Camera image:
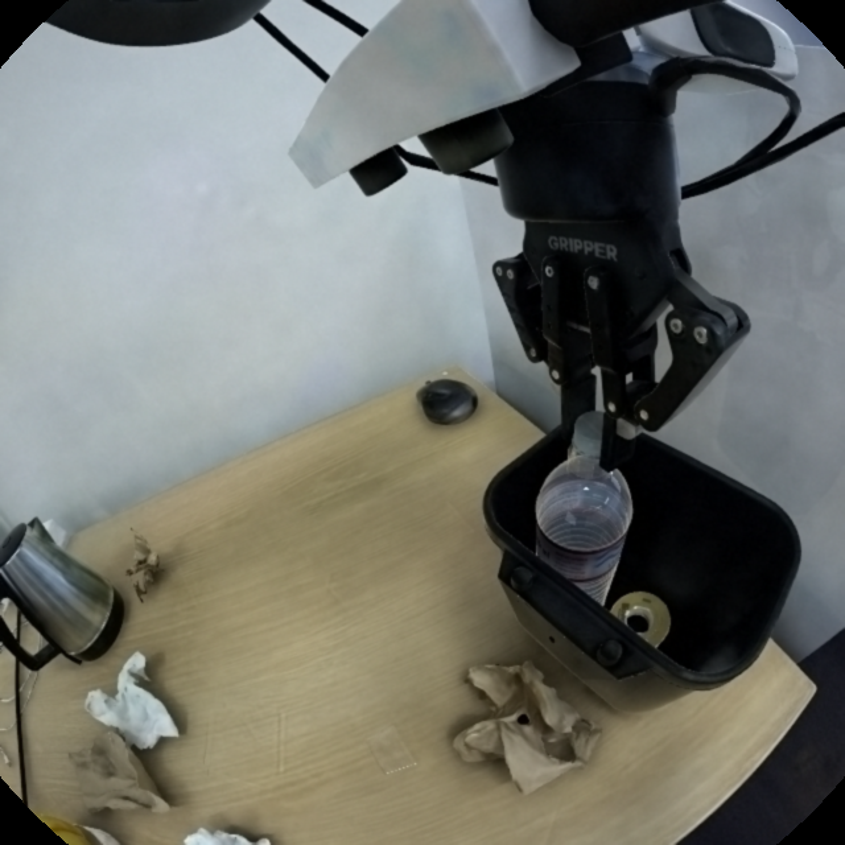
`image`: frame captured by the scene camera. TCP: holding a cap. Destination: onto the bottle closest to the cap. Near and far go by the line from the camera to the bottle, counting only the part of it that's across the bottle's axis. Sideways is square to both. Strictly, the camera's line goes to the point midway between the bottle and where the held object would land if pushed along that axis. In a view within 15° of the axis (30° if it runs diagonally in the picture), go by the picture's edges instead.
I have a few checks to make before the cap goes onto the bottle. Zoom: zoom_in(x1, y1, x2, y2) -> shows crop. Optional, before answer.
zoom_in(520, 350, 660, 490)
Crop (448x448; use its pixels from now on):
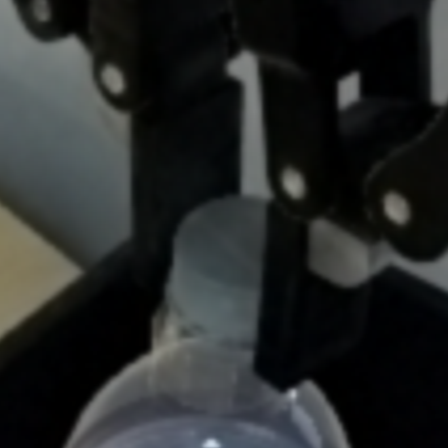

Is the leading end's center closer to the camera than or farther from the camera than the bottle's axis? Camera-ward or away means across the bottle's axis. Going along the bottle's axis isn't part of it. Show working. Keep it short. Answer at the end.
Leading end at (247, 295), bottle at (223, 325)
Gap along the axis ≈ 2.9 mm
Pushed straight on, it lands at (246, 307)
Its miss has a component of 19.8 px farther from the camera
Scale that way ≈ 3.81 px/mm
Offset = 19.8 / 3.81 = 5.2 mm
=> Farther

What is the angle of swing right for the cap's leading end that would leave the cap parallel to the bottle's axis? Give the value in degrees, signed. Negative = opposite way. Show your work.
Leading end at (247, 295)
10 mm back along its center line: (251, 249)
If it were straight, that would be at (251, 249)
The difference has a component of 0.1 px right
At about 5.73 px/mm, that's 0.1 / 5.73 = 0.0 mm
Its top leans asin(0.0 / 10) = 0° that way
=> 0

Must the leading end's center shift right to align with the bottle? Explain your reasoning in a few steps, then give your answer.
Leading end at (247, 295), bottle at (223, 325)
Gap along the axis ≈ 2.9 mm
Pushed straight on, it lands at (246, 307)
Its miss has a component of 20.6 px right
Scale that way ≈ 5.57 px/mm
Offset = 20.6 / 5.57 = 3.7 mm
=> No

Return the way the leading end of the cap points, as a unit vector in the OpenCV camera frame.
[0.21, 0.79, 0.57]
